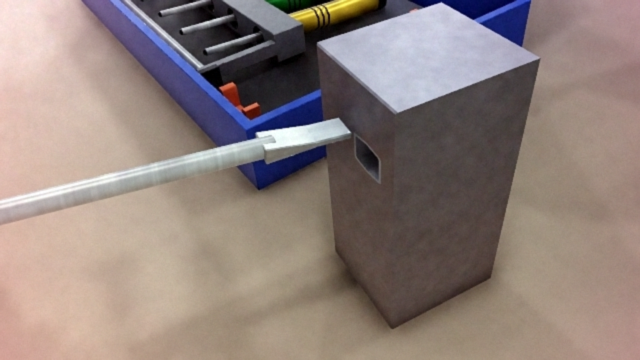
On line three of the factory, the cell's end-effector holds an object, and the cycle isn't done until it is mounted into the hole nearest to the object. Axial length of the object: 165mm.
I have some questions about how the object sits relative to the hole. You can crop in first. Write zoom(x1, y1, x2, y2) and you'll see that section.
zoom(250, 40, 420, 210)
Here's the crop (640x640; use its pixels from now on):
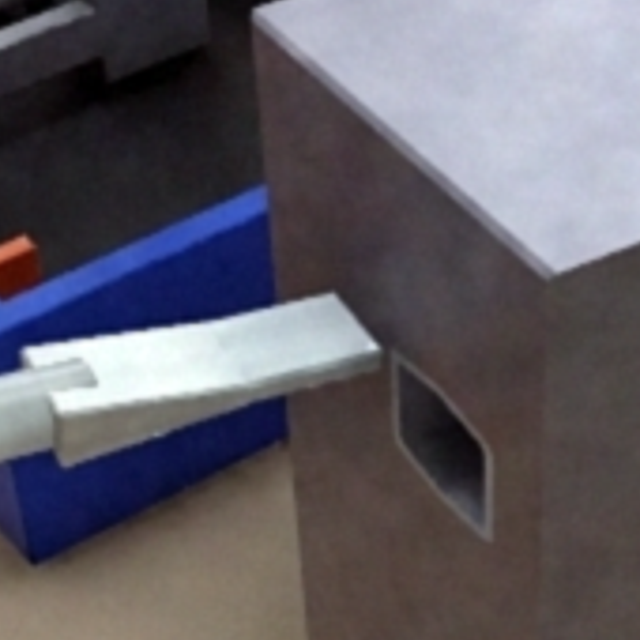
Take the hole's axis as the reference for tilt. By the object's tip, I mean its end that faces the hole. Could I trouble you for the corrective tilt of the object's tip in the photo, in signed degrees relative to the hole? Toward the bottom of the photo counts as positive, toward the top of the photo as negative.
-6°
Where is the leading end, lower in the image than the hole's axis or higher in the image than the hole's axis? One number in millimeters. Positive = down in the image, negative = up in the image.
-10
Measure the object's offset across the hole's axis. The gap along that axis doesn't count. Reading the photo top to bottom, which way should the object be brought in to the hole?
Toward the bottom
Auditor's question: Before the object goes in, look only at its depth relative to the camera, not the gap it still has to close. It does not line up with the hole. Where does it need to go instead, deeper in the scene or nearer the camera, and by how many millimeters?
Nearer the camera, 5 mm
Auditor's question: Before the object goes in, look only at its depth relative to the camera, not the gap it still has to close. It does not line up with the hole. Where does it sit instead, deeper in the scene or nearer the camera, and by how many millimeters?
Deeper in the scene, 5 mm
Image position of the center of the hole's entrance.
(440, 444)
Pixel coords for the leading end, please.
(360, 329)
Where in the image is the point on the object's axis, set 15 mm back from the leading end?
(180, 374)
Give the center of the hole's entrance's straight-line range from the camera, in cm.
15.0 cm
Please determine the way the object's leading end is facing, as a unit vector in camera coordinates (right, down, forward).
[0.92, -0.25, 0.31]
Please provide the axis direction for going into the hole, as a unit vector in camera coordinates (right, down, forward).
[0.89, -0.36, 0.29]
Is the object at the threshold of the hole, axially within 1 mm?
Yes
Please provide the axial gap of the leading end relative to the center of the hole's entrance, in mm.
1
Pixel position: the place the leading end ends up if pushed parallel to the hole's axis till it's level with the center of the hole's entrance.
(367, 327)
